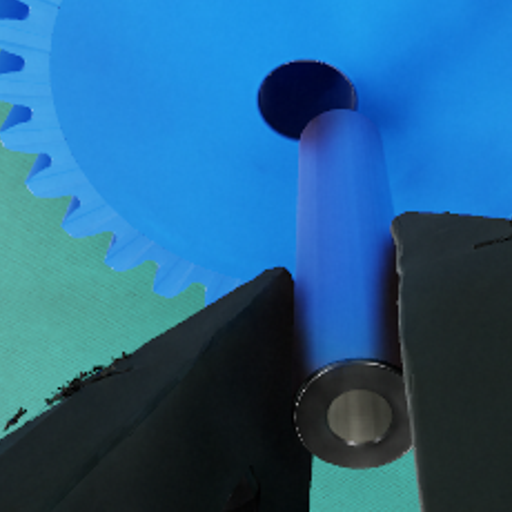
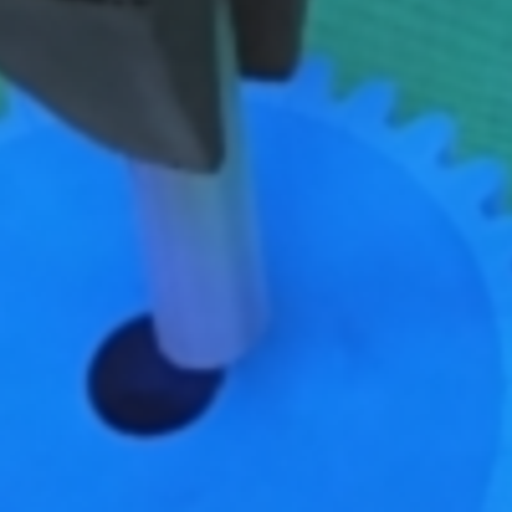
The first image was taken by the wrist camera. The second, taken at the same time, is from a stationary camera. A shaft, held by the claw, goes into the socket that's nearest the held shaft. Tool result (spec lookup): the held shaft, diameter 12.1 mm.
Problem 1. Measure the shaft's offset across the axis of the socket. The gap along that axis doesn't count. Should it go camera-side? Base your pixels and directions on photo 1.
Yes.
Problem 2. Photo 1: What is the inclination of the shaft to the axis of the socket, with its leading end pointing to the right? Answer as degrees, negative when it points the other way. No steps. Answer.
-2
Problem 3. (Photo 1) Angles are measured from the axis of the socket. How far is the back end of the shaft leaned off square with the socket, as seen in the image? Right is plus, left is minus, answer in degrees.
2°
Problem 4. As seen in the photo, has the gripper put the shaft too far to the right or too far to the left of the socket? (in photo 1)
It has put it too far to the right.
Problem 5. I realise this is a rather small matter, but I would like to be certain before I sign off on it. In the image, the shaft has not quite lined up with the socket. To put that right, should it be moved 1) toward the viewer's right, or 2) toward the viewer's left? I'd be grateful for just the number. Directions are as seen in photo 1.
2
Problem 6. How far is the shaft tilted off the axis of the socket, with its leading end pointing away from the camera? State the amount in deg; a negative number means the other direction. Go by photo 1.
11
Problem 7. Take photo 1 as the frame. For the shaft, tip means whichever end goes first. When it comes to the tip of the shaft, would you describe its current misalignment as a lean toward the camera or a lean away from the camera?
Away
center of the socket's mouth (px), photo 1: (307, 102)
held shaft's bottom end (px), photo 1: (340, 146)
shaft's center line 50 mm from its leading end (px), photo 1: (357, 391)
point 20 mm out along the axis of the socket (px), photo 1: (300, 190)
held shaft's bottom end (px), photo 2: (214, 324)
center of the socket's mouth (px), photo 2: (157, 370)
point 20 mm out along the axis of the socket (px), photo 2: (151, 256)
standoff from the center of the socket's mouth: 6 mm
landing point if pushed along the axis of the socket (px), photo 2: (214, 357)
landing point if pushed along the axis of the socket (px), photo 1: (341, 122)
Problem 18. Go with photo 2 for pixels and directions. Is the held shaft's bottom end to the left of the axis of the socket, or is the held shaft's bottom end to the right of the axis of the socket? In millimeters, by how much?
right, 6 mm
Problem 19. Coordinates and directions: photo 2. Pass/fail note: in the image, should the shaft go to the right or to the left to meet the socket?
To the left
